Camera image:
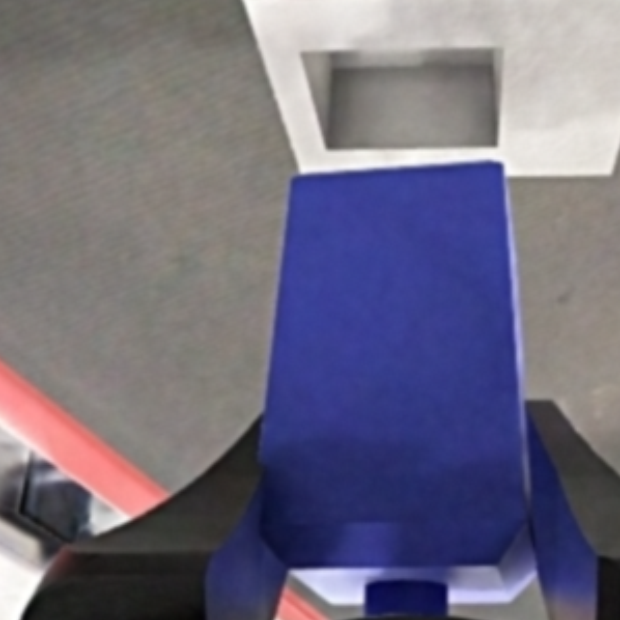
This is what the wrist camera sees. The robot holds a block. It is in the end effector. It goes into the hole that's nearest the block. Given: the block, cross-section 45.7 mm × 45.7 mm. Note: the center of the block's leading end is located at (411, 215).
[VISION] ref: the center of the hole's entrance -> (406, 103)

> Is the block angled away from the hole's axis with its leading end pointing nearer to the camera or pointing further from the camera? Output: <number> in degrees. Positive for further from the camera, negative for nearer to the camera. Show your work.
If it were straight, the block would be seen about 65° from end-on
It's seen about 60° from end-on
Its tail end leans 65 - 60 = 5° nearer to the camera, so its leading end points further from the camera
Final answer: 5
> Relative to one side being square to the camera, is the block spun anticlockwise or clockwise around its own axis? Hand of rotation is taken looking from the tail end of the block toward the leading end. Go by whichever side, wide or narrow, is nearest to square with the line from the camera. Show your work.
Across its leading end, its midline runs from (316, 221) to (507, 208)
Square to the camera, that would run from (314, 214) to (507, 216)
So it's rolled about 9° anticlockwise
Final answer: anticlockwise
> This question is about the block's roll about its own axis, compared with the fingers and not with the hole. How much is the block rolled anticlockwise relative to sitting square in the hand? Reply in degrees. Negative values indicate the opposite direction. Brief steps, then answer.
Across its leading end, its midline runs from (316, 221) to (507, 208)
Square in the fingers, that would run from (314, 215) to (507, 215)
So it's rolled about 7° anticlockwise
Final answer: 7
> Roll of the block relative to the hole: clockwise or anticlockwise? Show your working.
Across its leading end, its midline runs from (316, 221) to (507, 208)
Matched to the hole, that would run from (315, 216) to (507, 213)
So it's rolled about 6° anticlockwise
Final answer: anticlockwise
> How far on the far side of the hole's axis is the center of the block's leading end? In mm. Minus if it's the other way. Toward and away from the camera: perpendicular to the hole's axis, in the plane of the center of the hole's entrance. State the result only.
-1.5
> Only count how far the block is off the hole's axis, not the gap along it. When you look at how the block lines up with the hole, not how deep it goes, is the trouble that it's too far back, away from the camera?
No
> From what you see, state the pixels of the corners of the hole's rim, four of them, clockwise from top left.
(299, 51), (504, 46), (498, 147), (325, 150)
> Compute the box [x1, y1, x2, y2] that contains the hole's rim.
[299, 46, 504, 150]
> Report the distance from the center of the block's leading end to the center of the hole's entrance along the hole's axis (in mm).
31.4
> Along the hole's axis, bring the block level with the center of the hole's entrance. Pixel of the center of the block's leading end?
(412, 100)
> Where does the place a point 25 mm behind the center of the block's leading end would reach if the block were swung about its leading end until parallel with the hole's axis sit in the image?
(409, 322)
